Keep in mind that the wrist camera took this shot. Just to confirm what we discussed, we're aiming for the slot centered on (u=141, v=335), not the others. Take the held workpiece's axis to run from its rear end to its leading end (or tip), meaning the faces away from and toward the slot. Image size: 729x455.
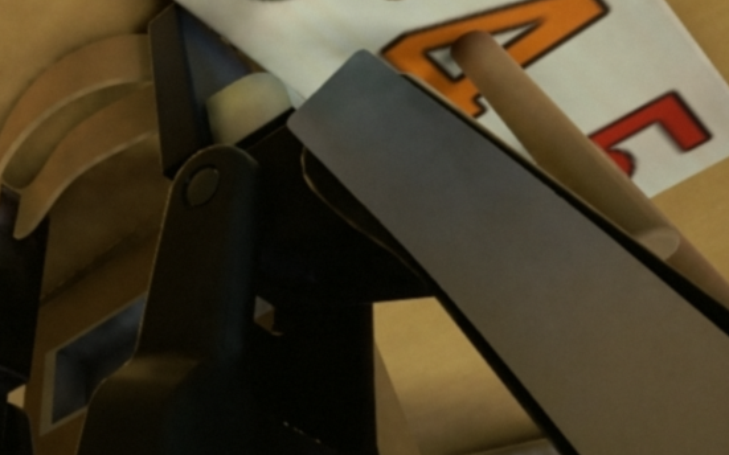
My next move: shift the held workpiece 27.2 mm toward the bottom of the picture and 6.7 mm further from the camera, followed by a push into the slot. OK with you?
Yes. It's already straight, so go ahead.

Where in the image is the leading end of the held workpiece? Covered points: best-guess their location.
x=105, y=154

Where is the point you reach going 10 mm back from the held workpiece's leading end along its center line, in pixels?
x=67, y=129

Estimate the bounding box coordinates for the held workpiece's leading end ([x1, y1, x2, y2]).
[18, 58, 209, 243]

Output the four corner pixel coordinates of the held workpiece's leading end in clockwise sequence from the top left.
x=24, y=195, x=199, y=58, x=209, y=101, x=18, y=243

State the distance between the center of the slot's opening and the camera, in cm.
14.7 cm

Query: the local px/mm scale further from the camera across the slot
3.1

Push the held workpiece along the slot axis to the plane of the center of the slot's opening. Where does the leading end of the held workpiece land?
x=216, y=230

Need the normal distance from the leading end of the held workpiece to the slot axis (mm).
28.0 mm
